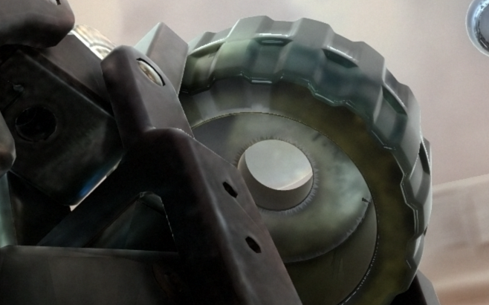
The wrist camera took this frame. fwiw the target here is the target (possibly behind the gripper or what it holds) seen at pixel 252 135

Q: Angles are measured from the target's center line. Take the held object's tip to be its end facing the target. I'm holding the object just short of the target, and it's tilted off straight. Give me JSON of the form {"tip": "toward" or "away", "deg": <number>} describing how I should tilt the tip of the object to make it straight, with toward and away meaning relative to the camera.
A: {"tip": "away", "deg": 6}
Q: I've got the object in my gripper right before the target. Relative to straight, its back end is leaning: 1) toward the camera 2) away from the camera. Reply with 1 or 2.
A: 2
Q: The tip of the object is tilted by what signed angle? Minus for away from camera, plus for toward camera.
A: +6°
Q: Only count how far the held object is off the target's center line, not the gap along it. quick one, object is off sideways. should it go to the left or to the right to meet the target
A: to the left
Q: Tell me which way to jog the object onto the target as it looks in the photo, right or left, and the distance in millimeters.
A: Left, 7 millimeters
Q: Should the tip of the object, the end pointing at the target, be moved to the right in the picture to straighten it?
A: No
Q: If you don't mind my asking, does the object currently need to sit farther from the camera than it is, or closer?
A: closer
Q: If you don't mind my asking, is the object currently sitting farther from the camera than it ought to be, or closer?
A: farther
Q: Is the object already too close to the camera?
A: No
